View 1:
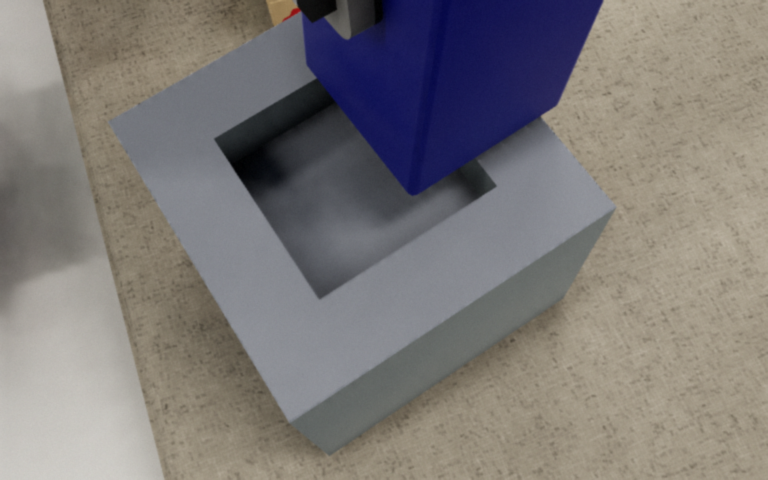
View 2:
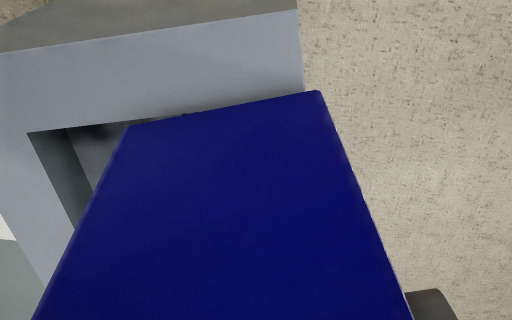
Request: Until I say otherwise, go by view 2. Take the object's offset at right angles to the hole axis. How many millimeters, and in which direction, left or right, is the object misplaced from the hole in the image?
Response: 21.2 mm, right
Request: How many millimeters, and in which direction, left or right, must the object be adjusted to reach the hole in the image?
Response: 21.2 mm, left
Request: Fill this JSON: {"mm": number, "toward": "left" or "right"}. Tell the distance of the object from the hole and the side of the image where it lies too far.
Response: {"mm": 21.2, "toward": "right"}
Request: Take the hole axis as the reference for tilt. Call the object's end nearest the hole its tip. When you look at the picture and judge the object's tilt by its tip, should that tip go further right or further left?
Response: The tip should go further right.
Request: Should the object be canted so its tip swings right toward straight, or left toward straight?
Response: Right
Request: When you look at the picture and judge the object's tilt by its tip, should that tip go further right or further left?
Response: The tip should go further right.
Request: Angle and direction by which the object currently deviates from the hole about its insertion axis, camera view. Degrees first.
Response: 2° counterclockwise
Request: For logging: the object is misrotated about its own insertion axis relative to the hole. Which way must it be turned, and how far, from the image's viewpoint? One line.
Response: clockwise 2 degrees
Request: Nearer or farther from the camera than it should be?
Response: nearer
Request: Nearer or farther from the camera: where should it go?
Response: farther
